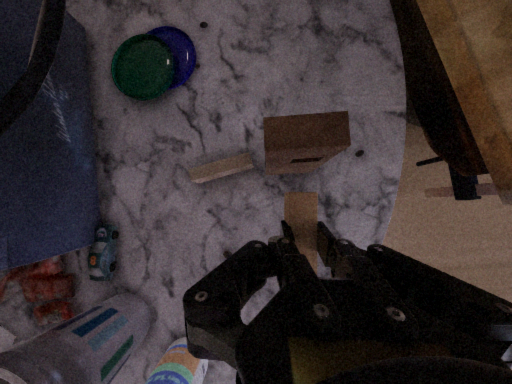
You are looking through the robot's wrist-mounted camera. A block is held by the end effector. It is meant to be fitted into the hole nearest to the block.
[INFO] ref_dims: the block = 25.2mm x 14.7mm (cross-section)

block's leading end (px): (300, 192)
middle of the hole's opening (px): (306, 160)
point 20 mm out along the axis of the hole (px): (307, 182)
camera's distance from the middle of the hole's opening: 16.8 cm
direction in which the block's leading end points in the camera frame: [0.02, -1.00, 0.04]
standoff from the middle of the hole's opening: 28 mm
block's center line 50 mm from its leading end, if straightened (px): (304, 249)
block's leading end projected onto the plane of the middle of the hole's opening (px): (298, 161)
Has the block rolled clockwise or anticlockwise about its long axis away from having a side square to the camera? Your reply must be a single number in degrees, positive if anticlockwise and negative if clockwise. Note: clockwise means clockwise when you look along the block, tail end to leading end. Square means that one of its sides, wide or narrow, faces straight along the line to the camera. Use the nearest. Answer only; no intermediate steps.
-21
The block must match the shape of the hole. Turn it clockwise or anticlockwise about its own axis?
anticlockwise
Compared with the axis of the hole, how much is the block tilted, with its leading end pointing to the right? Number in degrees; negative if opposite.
4
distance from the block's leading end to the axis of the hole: 7 mm
